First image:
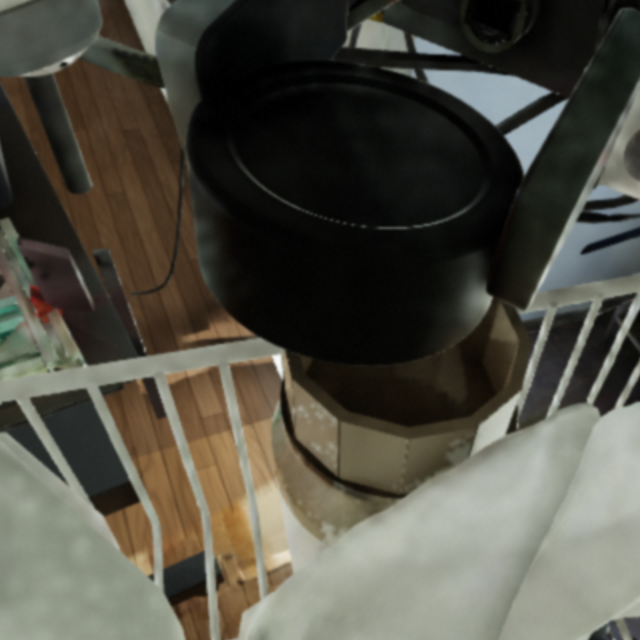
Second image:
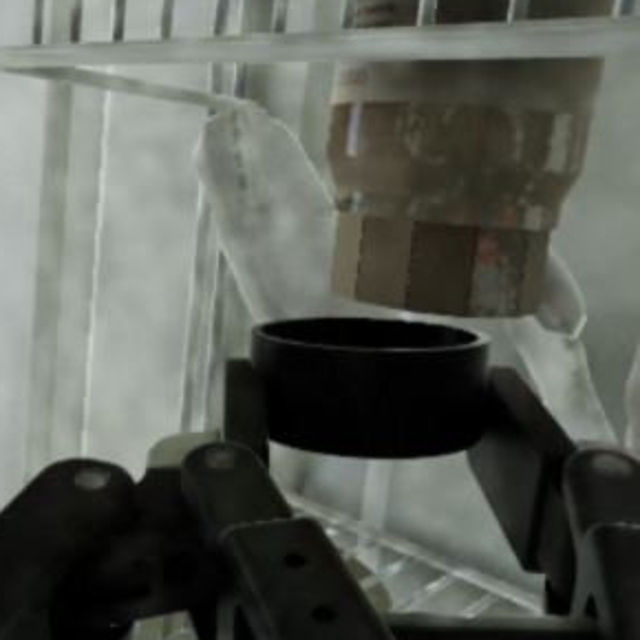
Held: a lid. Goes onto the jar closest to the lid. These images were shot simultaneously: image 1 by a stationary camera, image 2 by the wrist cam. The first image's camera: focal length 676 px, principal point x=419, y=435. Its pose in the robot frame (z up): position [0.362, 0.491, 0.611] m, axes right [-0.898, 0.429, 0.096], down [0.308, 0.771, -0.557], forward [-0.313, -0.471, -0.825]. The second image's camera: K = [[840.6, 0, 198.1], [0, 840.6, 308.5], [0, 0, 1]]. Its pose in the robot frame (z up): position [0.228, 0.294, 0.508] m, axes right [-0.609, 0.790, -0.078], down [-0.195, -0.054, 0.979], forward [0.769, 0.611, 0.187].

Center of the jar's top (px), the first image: x=408, y=333
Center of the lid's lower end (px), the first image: x=351, y=257
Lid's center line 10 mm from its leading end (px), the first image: x=358, y=201
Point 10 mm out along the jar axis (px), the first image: x=414, y=286
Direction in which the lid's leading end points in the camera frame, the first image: [-0.19, 0.58, 0.79]
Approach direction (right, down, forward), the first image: [-0.10, 0.56, 0.82]
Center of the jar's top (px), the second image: x=430, y=299
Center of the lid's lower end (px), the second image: x=367, y=331
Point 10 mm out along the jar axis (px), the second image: x=424, y=349
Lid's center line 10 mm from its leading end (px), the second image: x=365, y=383
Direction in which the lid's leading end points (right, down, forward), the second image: [0.01, -0.99, -0.12]
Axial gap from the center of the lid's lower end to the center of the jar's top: 6.7 mm
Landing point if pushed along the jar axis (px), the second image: x=371, y=297
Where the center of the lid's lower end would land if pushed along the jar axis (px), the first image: x=350, y=289
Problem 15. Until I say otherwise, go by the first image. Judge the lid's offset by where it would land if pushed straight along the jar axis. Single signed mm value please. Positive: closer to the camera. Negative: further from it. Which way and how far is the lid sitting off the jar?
-8.5
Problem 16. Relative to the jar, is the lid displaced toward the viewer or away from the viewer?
Away from the viewer
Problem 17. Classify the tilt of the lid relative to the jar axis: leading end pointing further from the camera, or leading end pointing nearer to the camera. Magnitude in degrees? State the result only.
Nearer, 2 degrees
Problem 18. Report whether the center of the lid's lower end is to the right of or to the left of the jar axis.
Left
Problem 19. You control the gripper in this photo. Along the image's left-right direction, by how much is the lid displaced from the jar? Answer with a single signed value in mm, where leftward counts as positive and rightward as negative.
+9.5 mm
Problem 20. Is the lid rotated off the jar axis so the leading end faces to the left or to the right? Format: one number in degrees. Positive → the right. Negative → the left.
-5
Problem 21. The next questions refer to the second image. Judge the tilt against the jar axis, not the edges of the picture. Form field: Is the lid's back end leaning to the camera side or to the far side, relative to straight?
The back end leans 3° to the camera side.
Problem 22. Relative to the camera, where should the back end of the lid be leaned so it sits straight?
Away from the camera
